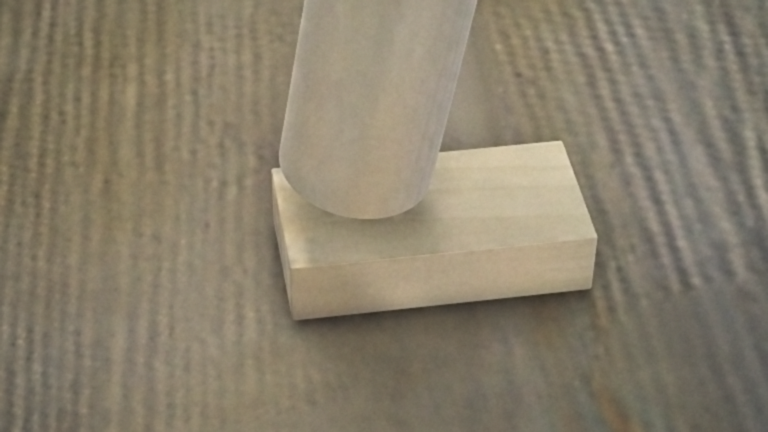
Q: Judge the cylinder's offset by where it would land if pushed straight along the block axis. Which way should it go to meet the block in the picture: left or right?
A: Right
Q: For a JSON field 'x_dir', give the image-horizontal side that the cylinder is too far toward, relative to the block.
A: left
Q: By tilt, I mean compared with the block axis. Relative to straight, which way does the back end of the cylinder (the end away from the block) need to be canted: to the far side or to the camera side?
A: Far side
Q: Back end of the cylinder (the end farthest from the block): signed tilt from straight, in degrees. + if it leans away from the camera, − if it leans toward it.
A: -2°
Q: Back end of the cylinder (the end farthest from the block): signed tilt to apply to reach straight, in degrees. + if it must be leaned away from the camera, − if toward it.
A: 2°
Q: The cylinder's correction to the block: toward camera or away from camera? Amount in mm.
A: Away from camera, 2.3 mm.
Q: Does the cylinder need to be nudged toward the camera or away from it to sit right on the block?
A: Away from it
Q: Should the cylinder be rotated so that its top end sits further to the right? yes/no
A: no
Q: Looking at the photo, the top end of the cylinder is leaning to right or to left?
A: right
